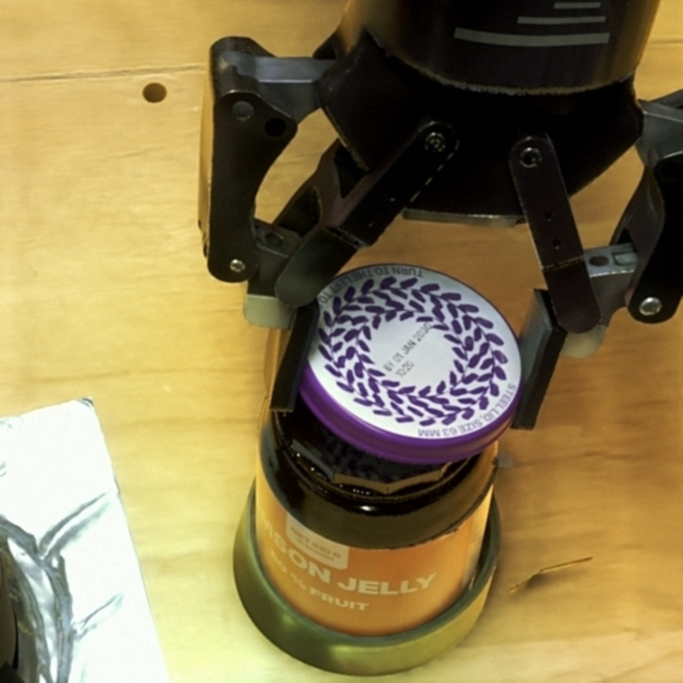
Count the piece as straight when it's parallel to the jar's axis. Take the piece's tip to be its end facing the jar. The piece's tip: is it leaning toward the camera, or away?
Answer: toward
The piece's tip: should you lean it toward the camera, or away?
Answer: away
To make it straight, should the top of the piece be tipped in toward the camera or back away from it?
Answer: It should be tipped 14 degrees in toward the camera.
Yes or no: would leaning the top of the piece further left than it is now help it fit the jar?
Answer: yes
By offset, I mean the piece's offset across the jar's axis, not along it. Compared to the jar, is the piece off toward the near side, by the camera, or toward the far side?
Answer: Toward the near side, 1.1 mm.
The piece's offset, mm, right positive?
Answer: 5.8 mm
